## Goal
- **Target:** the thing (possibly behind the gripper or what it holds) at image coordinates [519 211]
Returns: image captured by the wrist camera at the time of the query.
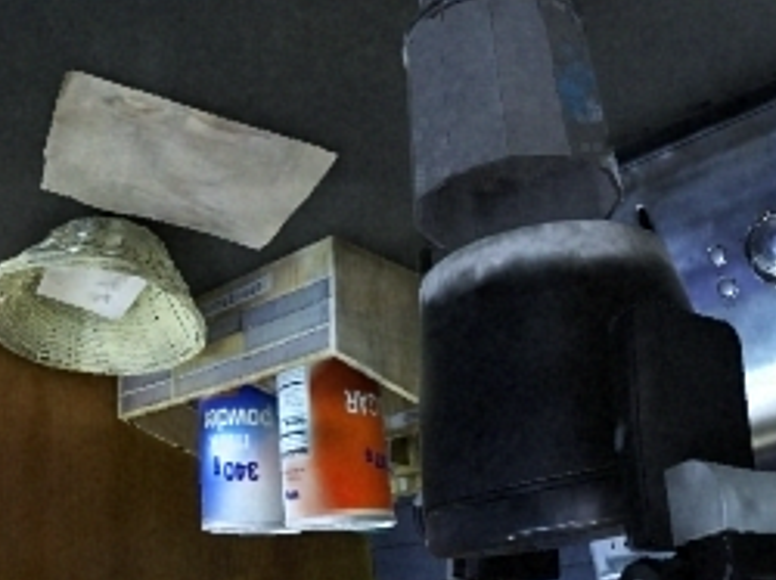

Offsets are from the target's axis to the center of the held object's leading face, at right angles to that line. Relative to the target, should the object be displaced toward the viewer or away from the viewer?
Away from the viewer

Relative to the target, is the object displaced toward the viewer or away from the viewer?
Toward the viewer
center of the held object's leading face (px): x=545, y=277
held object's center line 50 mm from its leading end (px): x=593, y=527
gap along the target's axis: 23.1 mm
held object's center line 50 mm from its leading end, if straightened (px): x=591, y=528
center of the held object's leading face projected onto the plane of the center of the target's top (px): x=529, y=179
